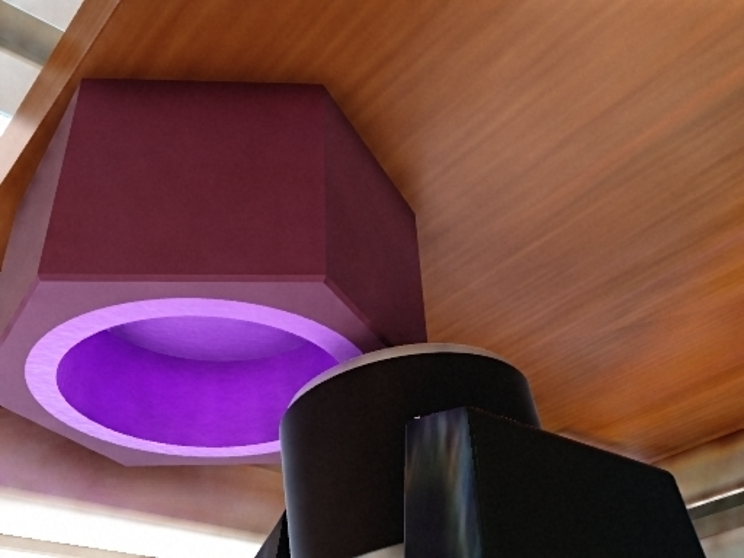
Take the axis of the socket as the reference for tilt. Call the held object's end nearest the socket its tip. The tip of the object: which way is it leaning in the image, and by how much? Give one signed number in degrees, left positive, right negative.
6°

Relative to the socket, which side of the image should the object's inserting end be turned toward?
Right

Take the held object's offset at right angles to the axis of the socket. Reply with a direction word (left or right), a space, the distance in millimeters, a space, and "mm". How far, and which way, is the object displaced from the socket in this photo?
right 25.8 mm

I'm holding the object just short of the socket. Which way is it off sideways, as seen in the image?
Right.

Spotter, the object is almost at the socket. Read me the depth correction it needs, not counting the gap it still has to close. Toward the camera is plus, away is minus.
-4.4 mm

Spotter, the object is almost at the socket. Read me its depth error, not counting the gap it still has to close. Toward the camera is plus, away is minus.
+4.4 mm

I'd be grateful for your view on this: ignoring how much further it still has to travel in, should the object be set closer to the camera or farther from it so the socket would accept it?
farther
